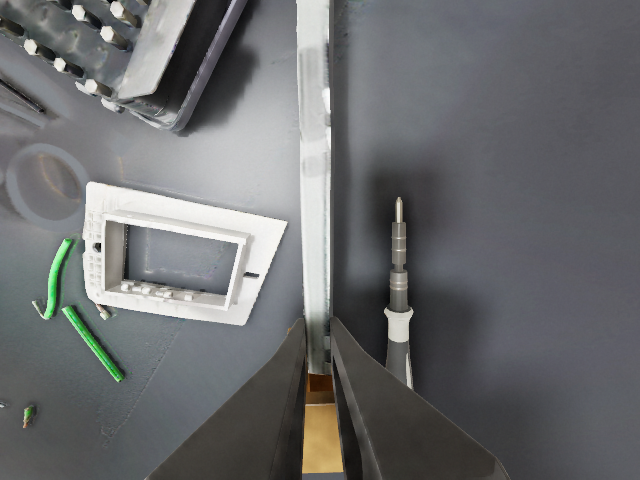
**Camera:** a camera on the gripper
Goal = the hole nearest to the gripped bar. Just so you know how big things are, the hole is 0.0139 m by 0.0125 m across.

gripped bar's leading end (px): (321, 366)
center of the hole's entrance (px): (321, 379)
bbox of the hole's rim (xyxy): [306, 368, 337, 391]
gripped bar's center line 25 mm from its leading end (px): (320, 315)
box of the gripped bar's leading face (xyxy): [307, 357, 334, 377]
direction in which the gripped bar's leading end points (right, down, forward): [0.02, 0.98, 0.20]
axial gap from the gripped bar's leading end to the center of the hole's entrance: 2.9 mm
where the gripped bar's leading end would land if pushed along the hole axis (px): (321, 372)
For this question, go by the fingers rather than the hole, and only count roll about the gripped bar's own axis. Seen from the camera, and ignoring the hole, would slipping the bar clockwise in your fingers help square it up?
No
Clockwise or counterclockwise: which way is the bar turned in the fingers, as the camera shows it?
clockwise
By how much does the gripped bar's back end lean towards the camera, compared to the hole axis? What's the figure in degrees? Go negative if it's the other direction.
-0.4
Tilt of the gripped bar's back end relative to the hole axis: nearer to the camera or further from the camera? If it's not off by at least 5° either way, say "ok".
ok
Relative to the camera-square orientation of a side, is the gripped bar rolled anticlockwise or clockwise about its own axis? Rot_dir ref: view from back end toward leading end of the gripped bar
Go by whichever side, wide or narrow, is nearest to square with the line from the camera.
clockwise
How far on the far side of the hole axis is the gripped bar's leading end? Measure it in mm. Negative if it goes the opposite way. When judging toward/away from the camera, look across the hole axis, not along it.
4.3
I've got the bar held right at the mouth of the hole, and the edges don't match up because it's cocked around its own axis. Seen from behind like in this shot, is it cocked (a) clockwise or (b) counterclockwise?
a
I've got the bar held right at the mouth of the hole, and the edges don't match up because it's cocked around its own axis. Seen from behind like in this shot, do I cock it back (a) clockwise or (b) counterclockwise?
b
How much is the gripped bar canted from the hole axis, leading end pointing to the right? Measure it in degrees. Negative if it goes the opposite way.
-1.0
